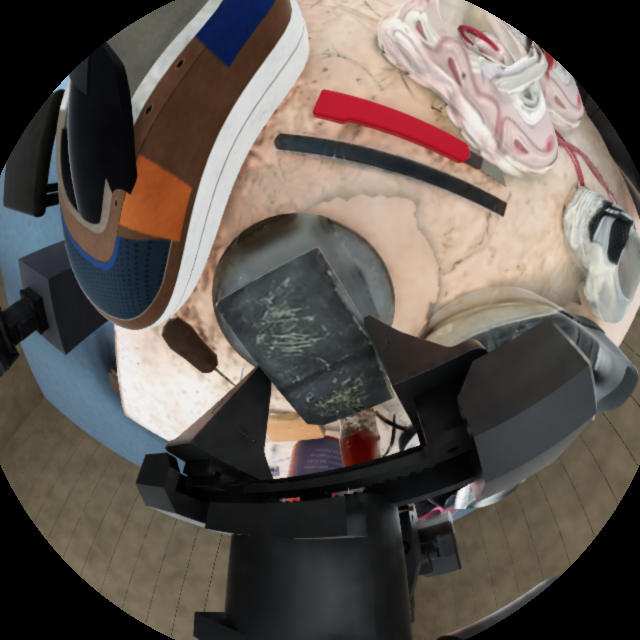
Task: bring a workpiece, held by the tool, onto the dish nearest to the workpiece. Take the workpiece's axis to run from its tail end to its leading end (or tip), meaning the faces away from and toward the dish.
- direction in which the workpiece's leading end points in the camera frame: [0.08, -0.41, 0.91]
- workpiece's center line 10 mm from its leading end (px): (312, 355)
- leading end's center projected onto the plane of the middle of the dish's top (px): (317, 322)
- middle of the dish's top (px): (299, 312)
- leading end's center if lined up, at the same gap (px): (293, 335)
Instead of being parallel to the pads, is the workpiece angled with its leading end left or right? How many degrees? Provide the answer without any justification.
1° left
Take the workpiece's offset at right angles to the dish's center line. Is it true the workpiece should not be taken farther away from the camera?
Yes
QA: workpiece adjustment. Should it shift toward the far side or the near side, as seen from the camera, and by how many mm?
Near side, 5 mm
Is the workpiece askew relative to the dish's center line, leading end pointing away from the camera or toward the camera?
away
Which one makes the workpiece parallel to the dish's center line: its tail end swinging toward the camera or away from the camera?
away
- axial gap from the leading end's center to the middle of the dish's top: 31 mm
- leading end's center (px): (314, 346)
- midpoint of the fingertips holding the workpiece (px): (314, 345)
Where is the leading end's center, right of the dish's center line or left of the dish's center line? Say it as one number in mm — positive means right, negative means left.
+14
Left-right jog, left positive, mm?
14 mm
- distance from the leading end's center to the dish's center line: 15 mm
